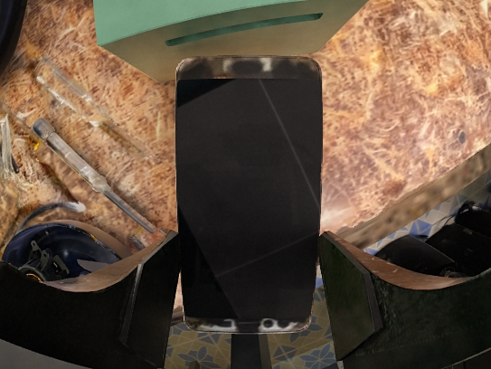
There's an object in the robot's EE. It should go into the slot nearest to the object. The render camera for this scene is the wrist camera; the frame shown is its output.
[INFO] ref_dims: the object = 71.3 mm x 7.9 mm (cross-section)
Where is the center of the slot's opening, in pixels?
(244, 26)
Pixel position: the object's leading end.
(248, 56)
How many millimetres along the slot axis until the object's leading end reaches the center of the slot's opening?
10.5 mm
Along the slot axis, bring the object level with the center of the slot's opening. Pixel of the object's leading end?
(244, 37)
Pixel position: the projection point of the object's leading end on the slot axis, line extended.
(249, 48)
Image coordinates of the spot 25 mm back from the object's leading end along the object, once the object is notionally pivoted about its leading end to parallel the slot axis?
(259, 105)
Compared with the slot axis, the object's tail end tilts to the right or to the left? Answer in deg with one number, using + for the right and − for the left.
-11
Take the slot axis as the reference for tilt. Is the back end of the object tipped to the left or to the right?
left
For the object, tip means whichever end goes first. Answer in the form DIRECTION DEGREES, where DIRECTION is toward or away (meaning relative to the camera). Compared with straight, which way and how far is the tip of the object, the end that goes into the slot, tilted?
away 3
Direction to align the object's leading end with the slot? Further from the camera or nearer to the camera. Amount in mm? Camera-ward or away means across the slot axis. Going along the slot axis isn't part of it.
15.0 mm nearer
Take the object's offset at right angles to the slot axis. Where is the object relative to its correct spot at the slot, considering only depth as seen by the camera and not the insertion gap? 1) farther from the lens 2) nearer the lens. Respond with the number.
1
